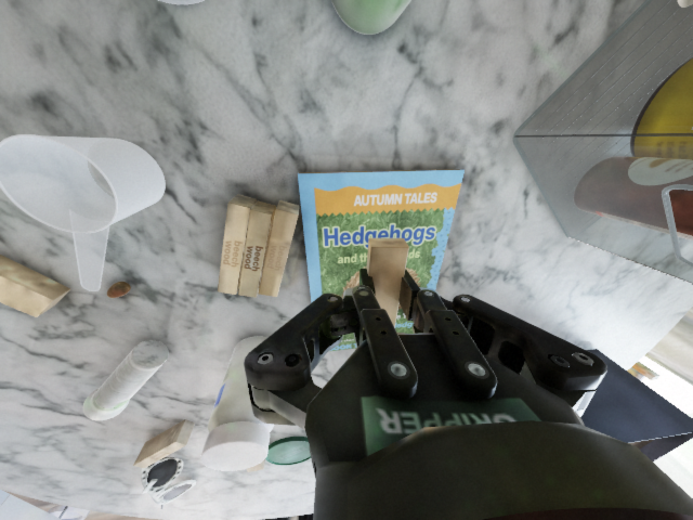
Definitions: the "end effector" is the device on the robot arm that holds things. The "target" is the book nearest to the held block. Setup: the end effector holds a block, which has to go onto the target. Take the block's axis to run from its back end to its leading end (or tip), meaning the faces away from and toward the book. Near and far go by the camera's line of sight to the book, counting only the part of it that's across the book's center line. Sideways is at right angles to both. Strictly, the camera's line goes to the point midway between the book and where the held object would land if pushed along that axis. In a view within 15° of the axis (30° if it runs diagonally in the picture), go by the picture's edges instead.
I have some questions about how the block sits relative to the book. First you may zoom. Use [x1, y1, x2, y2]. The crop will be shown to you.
[150, 0, 550, 400]
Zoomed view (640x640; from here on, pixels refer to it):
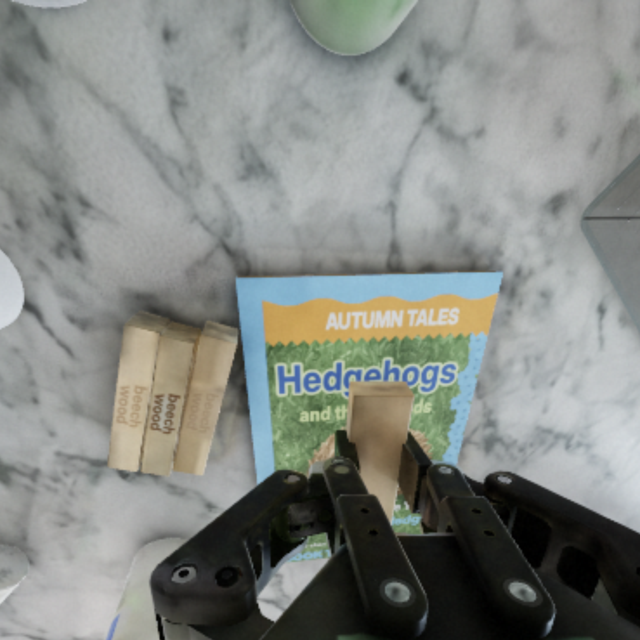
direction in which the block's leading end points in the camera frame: [-0.01, -0.48, 0.88]
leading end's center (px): (369, 451)
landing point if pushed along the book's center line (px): (352, 417)
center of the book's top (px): (363, 446)

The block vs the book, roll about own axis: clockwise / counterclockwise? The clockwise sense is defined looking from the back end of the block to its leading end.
clockwise
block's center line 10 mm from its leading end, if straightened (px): (375, 463)
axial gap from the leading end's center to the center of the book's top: 34.6 mm
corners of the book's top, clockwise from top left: (234, 277), (504, 271), (438, 544), (265, 567)
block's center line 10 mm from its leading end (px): (372, 463)

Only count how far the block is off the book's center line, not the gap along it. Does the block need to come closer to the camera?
No.

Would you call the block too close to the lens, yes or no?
Yes

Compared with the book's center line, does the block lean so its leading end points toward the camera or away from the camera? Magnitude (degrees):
4 degrees away

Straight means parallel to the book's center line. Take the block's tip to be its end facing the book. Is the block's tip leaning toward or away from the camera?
It's leaning away from the camera.
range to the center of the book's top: 21.7 cm

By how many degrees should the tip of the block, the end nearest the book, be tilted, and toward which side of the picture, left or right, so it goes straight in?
7° to the left

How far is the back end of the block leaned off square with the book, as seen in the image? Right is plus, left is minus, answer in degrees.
-7°
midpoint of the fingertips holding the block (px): (370, 448)
